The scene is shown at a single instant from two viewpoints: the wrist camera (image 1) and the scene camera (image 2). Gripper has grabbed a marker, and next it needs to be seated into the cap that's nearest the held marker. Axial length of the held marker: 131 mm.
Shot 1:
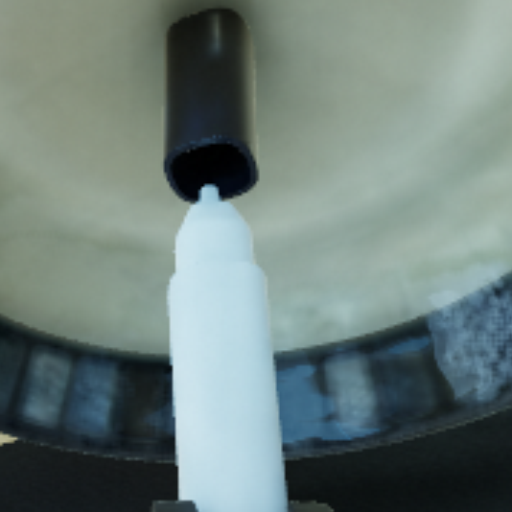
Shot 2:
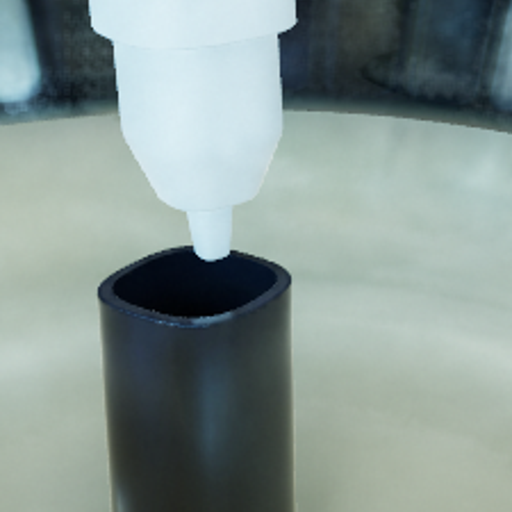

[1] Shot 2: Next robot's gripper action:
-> Swing the marker's rear end 2° right, pivoting on its leading end. Shift the marker 1.9 mm left. Then slide it straight in.
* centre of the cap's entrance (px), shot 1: (211, 172)
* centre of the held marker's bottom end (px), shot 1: (208, 188)
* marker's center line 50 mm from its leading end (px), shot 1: (225, 405)
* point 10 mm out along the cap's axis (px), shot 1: (212, 212)
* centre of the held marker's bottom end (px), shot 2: (213, 259)
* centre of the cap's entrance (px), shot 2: (195, 283)
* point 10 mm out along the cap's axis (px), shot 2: (191, 193)
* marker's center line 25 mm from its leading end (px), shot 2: (194, 25)
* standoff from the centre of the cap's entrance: 2.4 mm
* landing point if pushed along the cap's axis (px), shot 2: (214, 279)
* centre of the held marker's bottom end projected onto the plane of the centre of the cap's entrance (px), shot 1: (208, 178)
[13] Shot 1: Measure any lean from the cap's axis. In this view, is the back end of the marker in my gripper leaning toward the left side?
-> No
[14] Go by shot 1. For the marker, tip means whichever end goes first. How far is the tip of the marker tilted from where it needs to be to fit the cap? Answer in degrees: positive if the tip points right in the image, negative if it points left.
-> -2°
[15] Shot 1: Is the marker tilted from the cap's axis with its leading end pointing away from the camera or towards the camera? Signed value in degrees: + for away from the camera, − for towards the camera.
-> 1
